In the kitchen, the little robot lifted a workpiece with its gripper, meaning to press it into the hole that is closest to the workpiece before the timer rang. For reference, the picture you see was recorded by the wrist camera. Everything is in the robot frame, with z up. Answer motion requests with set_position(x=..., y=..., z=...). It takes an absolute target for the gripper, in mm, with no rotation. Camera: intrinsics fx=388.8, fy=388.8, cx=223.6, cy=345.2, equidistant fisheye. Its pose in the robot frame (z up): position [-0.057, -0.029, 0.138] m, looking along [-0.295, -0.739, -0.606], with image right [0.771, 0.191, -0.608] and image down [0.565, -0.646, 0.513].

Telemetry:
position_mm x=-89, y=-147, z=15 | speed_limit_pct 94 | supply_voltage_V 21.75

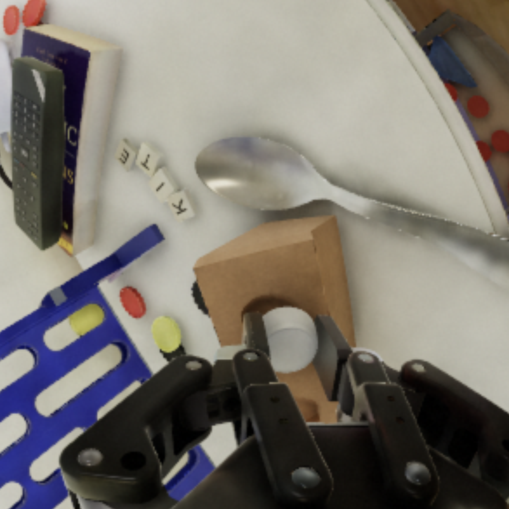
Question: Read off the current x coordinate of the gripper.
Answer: -89

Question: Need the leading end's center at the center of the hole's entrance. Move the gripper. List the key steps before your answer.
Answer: Now at x=-89, y=-147, z=15
Move by x=-10, y=-6, z=-7
x: -89 - 10 = -99
y: -147 - 6 = -153
z: 15 - 7 = 8
=> set_position(x=-99, y=-153, z=8)

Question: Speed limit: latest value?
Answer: 94%
